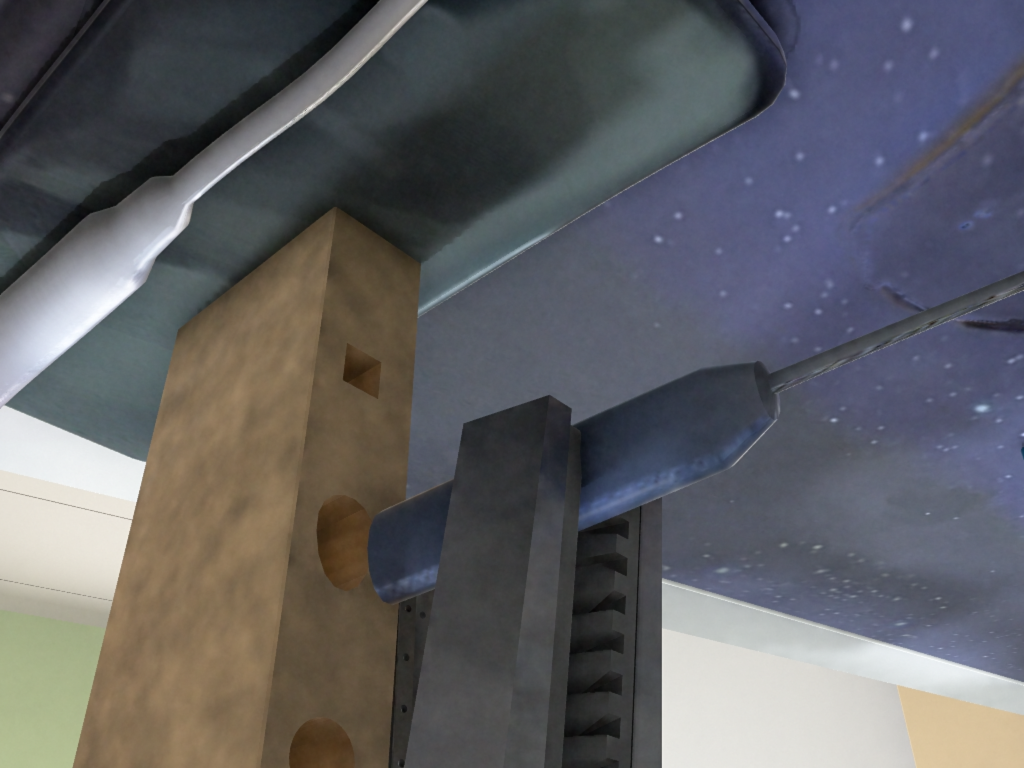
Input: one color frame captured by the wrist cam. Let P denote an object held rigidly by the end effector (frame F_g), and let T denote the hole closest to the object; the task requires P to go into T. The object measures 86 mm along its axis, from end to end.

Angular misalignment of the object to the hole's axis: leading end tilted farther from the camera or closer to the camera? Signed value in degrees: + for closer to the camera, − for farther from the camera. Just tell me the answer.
-1
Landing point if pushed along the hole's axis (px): [333, 581]
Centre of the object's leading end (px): [388, 558]
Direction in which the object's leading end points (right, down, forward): [-0.73, 0.38, 0.56]
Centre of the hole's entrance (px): [345, 541]
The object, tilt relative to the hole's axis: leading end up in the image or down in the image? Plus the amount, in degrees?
0°
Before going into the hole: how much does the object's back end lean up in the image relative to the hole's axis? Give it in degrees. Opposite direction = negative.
0
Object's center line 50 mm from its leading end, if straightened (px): [731, 410]
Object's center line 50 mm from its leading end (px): [730, 415]
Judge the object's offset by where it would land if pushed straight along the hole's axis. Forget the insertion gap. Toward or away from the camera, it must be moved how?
Away from the camera
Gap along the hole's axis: 10.8 mm
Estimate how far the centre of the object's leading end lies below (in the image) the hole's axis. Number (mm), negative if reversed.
4.2
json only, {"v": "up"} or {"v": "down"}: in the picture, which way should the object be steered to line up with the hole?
{"v": "up"}
